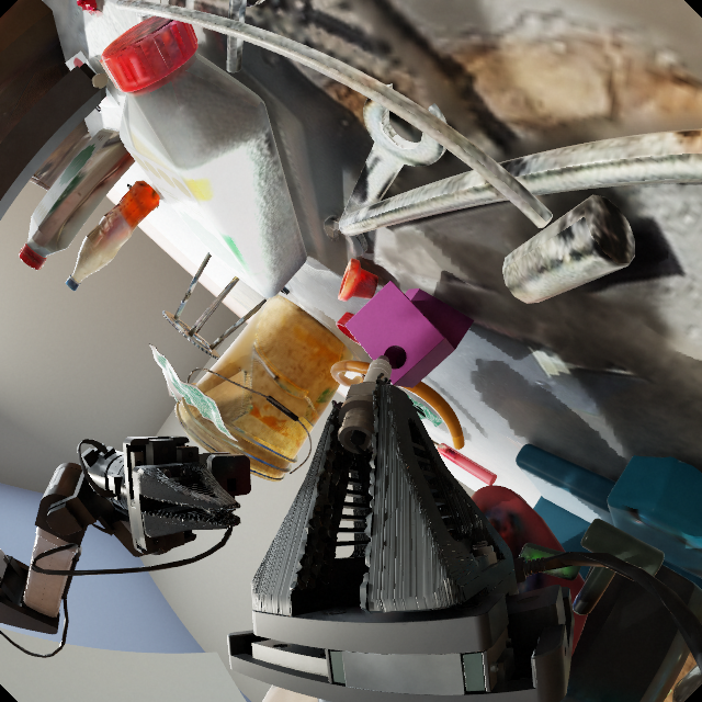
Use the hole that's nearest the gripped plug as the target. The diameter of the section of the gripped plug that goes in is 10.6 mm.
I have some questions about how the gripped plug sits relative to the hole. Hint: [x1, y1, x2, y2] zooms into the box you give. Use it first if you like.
[290, 300, 430, 440]
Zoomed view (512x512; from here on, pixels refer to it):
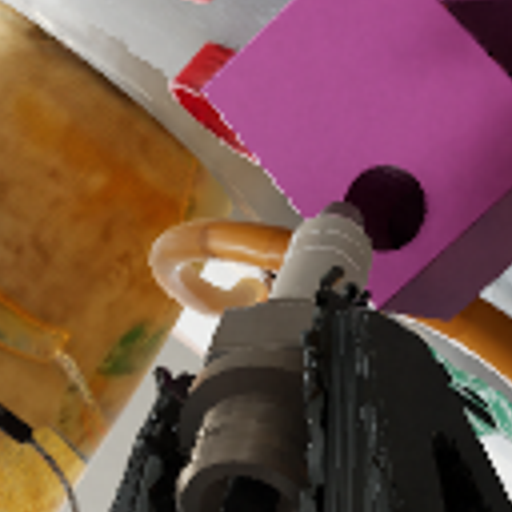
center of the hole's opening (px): (384, 208)
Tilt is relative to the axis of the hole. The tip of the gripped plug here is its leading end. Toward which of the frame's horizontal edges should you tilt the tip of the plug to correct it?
Toward the bottom edge
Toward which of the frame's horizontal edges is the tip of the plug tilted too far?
Toward the top edge
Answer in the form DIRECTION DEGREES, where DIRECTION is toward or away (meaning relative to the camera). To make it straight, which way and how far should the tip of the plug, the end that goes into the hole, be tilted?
toward 22
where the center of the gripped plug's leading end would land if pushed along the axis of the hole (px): (366, 228)
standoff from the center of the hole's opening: 11 mm
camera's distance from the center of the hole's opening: 16.8 cm
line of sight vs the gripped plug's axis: 29 degrees
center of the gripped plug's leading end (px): (341, 219)
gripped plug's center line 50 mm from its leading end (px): (262, 466)
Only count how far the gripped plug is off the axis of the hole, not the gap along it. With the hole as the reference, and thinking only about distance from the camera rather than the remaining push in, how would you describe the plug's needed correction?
Closer to the camera
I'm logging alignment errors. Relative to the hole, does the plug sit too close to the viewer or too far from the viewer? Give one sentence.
It sits too far from the viewer.
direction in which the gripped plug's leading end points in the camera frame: [0.23, -0.45, 0.86]
